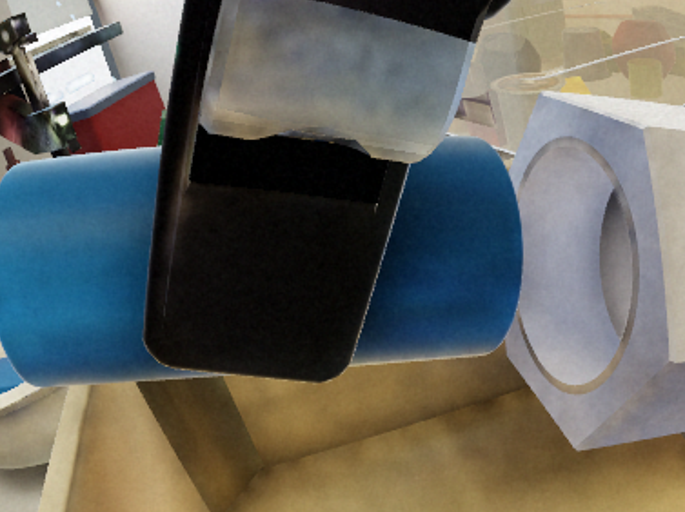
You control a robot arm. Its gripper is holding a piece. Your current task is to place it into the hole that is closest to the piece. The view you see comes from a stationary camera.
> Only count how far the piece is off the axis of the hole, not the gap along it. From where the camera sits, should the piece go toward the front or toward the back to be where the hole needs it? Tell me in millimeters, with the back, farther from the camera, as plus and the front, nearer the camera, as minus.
+1.5 mm
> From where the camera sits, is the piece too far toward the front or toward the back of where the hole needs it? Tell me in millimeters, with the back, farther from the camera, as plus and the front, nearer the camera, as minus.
-1.5 mm
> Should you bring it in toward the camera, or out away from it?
Out away from it
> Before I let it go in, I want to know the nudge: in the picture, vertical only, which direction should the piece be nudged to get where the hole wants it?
Down
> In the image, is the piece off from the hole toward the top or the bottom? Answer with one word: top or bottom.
top
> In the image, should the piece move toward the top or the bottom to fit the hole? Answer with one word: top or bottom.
bottom
